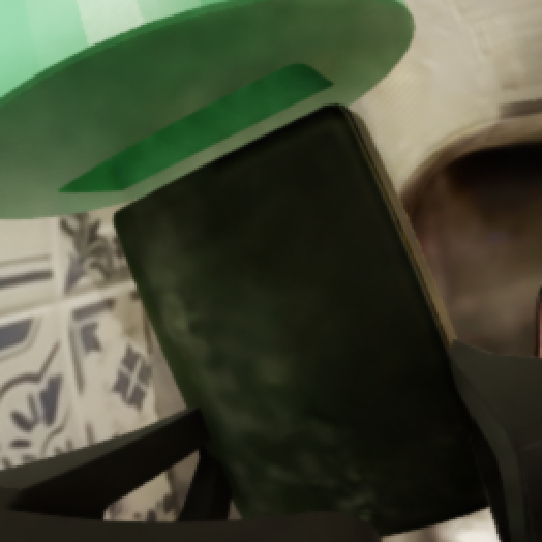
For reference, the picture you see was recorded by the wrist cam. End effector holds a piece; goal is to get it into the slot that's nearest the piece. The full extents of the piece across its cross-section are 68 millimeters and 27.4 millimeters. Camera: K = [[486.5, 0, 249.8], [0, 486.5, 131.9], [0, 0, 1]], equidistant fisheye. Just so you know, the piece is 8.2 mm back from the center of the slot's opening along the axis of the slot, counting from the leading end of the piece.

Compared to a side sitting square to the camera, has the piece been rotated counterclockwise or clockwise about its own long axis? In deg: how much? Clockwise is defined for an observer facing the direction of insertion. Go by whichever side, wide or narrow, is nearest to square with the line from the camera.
23° counterclockwise

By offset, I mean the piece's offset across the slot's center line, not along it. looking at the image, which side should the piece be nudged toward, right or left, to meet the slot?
left

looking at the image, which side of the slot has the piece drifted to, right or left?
right

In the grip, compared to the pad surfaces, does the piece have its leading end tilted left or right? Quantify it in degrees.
5° left

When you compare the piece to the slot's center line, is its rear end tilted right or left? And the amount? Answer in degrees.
1° right

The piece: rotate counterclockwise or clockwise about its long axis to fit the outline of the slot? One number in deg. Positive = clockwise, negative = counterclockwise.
0

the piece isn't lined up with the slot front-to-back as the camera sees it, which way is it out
back, away from the camera

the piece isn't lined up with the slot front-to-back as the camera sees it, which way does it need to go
forward, toward the camera

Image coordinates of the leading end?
(228, 161)

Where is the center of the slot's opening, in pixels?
(188, 139)

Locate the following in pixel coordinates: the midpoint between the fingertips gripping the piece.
(334, 392)

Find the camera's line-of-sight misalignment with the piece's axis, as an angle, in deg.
79

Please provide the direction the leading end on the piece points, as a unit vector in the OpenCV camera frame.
[-0.38, -0.90, 0.23]

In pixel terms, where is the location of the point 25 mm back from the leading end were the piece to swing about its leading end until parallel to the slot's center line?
(264, 253)

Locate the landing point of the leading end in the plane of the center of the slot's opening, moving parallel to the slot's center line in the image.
(217, 132)

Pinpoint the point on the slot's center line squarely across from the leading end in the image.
(199, 169)
